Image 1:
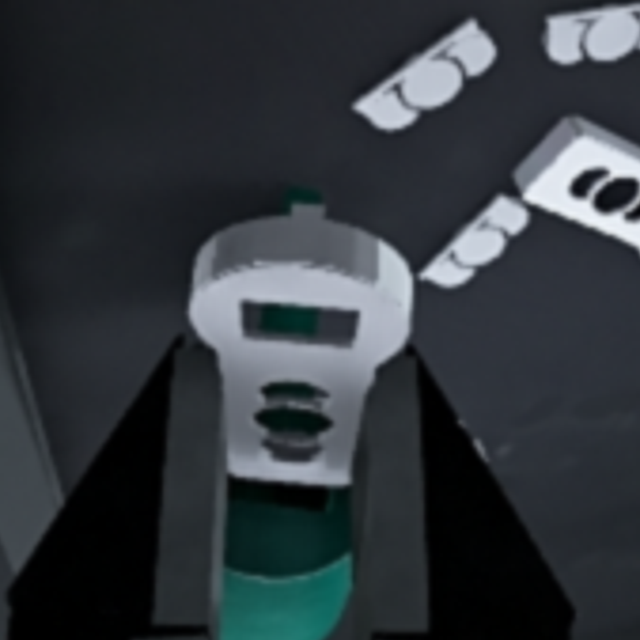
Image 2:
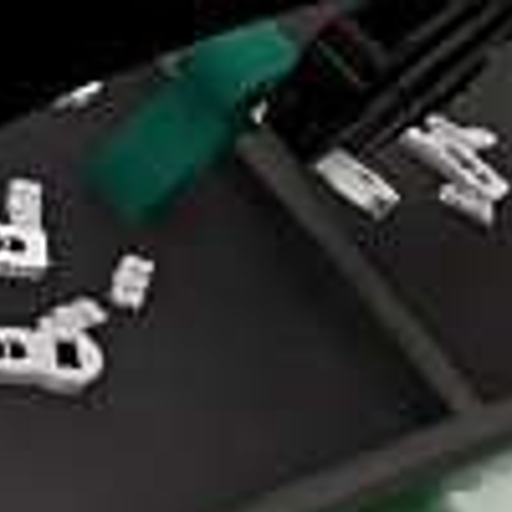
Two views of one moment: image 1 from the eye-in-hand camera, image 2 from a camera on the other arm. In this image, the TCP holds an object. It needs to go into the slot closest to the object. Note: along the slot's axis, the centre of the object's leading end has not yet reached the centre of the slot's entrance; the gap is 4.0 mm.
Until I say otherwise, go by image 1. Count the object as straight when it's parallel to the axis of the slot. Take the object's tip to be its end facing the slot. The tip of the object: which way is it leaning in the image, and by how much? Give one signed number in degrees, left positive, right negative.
-4°
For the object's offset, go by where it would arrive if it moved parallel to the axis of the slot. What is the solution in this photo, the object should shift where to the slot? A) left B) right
A
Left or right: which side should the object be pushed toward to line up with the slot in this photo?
left
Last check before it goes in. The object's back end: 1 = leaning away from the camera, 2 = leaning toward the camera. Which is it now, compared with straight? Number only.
2
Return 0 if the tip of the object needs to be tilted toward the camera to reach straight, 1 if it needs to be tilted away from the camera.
0
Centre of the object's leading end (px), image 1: (292, 458)
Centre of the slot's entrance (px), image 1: (271, 480)
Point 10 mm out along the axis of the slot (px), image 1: (277, 443)
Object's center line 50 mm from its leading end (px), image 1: (302, 275)
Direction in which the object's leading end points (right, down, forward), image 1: [-0.04, 0.39, 0.92]
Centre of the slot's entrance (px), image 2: (269, 103)
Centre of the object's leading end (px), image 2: (267, 112)
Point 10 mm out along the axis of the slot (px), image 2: (284, 122)
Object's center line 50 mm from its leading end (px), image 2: (369, 195)
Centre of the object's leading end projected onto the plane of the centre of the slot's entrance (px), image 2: (261, 105)
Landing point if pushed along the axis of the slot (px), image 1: (289, 472)
